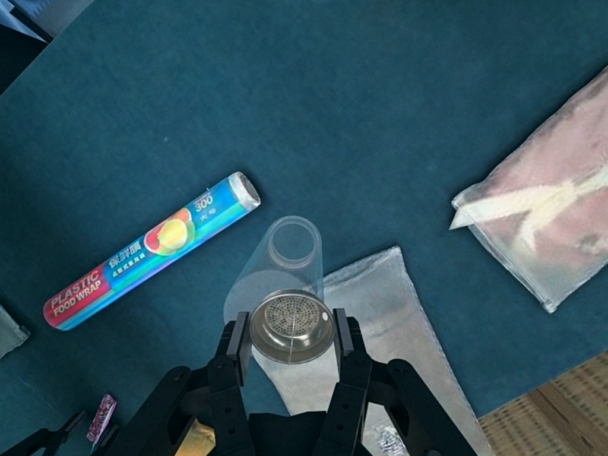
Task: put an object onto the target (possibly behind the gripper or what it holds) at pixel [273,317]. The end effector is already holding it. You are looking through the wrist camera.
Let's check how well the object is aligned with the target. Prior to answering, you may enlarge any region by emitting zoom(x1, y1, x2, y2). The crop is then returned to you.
zoom(180, 170, 430, 420)
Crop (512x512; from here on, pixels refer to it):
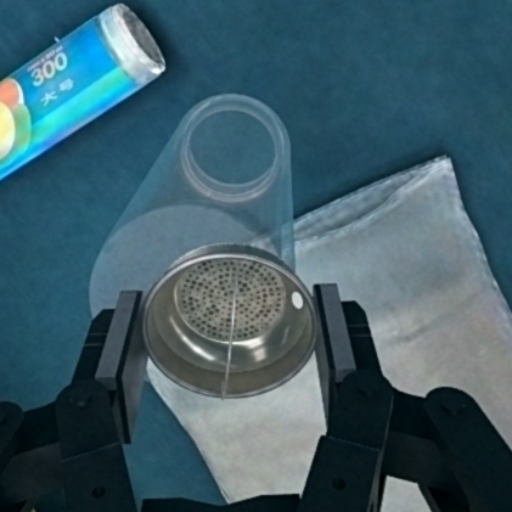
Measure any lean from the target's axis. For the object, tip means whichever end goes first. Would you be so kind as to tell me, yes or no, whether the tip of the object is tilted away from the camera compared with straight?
No
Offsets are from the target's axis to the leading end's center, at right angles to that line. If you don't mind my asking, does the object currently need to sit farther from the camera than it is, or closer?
farther
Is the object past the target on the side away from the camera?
No
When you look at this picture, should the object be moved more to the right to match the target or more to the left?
left
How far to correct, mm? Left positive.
12 mm
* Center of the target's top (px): (191, 302)
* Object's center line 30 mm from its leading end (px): (227, 367)
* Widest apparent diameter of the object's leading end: 127 px
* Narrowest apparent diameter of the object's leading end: 104 px
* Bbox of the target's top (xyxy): [88, 204, 295, 392]
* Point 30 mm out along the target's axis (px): (176, 358)
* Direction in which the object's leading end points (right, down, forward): [0.00, -0.37, 0.93]
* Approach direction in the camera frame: [0.04, -0.23, 0.97]
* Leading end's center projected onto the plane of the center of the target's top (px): (232, 289)
